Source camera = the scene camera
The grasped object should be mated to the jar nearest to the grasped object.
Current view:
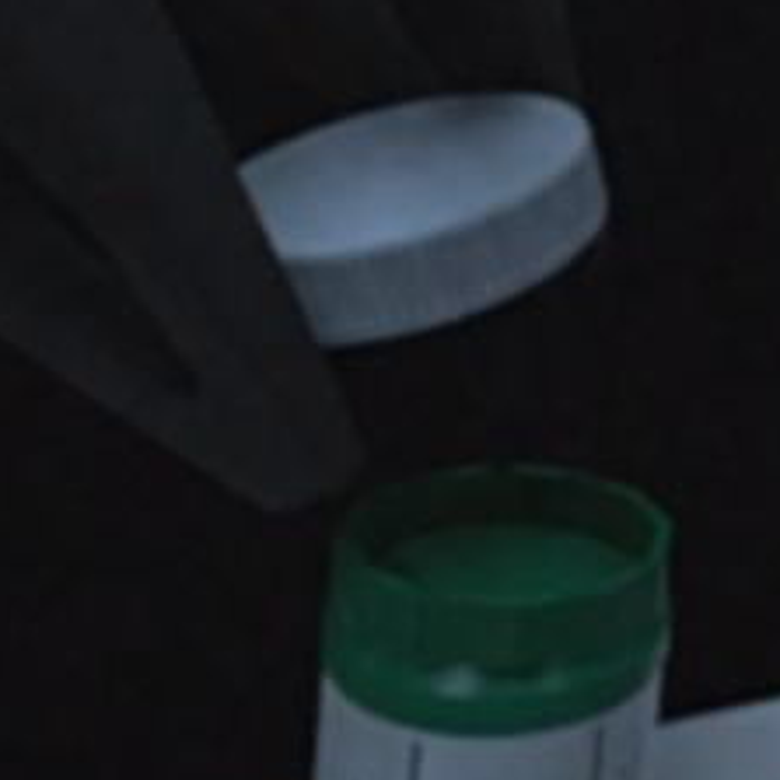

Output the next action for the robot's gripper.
Swing the grasped object's tail end 17.2° right and 12.9° to the far side, pivoting on its bottom. Shift the grasped object 12.2 mm right and 5.0 mm to the near side. Then slide it straight on.
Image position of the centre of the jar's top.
(509, 526)
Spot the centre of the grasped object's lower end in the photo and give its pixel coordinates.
(417, 240)
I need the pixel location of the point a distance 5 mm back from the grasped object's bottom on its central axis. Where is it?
(405, 199)
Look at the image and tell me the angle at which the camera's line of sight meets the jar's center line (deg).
66.3
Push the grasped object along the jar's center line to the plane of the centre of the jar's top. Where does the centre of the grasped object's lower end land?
(394, 507)
